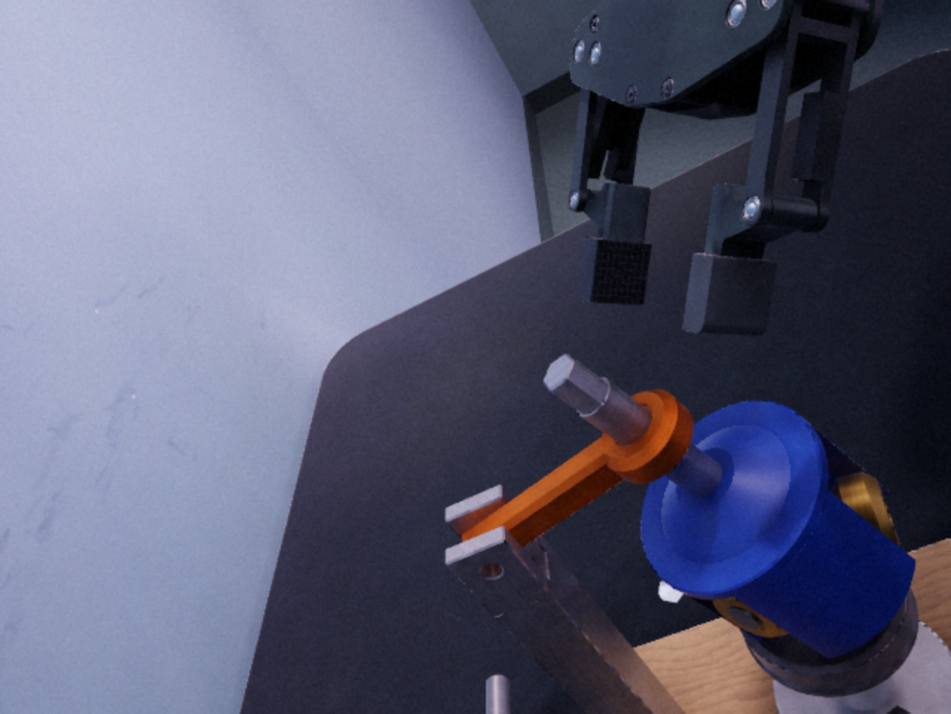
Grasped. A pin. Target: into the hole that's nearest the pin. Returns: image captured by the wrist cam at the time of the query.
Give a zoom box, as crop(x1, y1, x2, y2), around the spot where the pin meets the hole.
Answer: crop(380, 444, 650, 714)
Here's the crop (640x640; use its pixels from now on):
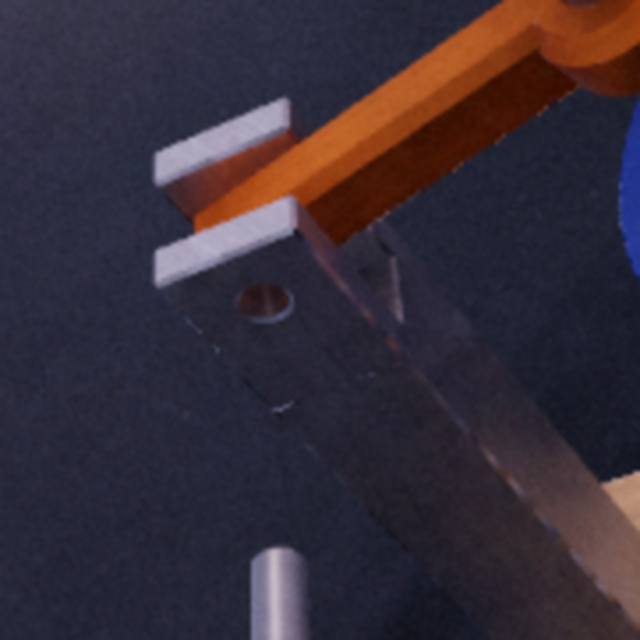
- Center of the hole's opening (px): [264, 302]
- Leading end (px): [279, 558]
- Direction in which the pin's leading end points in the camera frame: [0.01, -0.56, 0.83]
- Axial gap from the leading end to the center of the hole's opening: 35.1 mm
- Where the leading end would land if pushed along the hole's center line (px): [267, 299]

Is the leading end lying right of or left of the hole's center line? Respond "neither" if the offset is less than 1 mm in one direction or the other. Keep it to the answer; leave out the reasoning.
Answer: neither

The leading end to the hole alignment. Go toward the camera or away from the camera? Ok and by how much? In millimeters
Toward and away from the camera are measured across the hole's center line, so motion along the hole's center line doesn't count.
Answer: Away, 0.6 mm
